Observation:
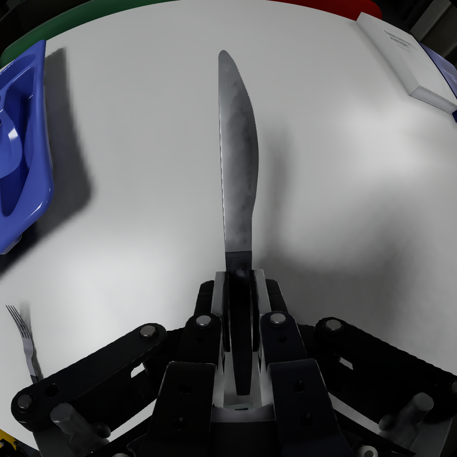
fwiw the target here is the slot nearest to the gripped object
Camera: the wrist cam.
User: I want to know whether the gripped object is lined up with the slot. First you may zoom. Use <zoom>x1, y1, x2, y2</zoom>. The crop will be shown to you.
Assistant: <zoom>200, 330, 300, 430</zoom>
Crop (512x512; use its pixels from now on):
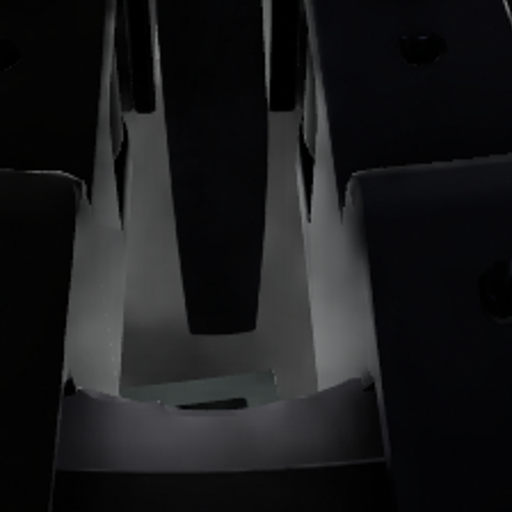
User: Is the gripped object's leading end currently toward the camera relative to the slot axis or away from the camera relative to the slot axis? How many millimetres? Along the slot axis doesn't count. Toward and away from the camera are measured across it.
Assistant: 4 mm away
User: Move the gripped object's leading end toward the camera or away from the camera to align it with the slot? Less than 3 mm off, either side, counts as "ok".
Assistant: toward
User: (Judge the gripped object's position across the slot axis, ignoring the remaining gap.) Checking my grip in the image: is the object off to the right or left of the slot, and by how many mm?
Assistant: Right, 2 mm
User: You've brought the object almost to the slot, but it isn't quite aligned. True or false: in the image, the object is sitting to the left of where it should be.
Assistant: False
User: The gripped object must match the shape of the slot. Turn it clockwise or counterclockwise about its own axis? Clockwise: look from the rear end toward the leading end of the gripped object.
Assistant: counterclockwise
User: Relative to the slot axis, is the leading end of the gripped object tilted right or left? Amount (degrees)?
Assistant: 0°
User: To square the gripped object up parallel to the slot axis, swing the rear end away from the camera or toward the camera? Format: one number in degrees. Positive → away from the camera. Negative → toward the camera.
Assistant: -9
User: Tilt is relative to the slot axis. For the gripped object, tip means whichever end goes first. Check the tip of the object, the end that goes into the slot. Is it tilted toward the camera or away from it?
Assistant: Toward the camera
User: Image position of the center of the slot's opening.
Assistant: (211, 415)
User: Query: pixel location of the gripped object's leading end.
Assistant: (222, 330)
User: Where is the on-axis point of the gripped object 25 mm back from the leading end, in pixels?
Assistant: (220, 226)
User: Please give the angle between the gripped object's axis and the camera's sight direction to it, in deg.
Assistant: 36
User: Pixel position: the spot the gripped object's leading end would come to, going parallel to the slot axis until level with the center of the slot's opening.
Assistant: (224, 393)
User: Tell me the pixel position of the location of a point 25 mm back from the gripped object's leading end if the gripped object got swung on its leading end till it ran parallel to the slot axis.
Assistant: (220, 249)
